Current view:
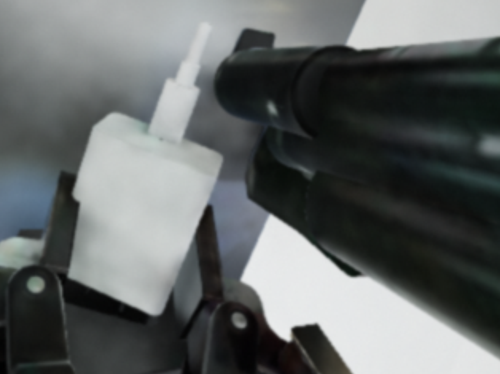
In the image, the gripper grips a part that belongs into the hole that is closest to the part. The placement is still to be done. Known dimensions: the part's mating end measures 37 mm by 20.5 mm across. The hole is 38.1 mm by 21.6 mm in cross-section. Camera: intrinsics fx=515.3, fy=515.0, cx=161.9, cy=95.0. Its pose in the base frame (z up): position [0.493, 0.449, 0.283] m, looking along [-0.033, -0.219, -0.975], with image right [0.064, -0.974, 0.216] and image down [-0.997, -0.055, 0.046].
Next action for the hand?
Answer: Turn the part 11.2° counterclockwise, as seen from its tail end. Move the part 1.5 mm left and 4.1 mm farther from the camera. Then guide it straight in.
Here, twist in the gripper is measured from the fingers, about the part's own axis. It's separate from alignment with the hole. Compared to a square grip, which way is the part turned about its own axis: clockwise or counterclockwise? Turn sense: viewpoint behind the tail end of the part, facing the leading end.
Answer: clockwise
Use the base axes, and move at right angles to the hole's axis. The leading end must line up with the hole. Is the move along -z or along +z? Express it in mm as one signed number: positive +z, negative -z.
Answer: -4.2
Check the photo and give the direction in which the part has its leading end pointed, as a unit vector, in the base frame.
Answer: [-0.94, 0.20, -0.29]
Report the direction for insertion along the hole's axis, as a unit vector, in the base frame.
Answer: [-0.94, 0.18, -0.30]
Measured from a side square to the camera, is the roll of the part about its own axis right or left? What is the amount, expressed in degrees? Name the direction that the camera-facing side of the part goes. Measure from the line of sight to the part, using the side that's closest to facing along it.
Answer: left, 6.1°
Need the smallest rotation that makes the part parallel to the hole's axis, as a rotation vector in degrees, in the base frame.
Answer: [0, -1, 1]
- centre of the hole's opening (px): [102, 289]
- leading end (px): [104, 298]
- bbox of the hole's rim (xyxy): [37, 253, 159, 328]
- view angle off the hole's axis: 52.2°
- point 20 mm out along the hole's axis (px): [119, 237]
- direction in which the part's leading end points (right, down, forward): [-0.32, 0.91, 0.27]
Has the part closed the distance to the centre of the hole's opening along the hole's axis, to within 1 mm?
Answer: yes
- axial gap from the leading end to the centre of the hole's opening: 0.2 mm
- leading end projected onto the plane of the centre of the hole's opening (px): [104, 298]
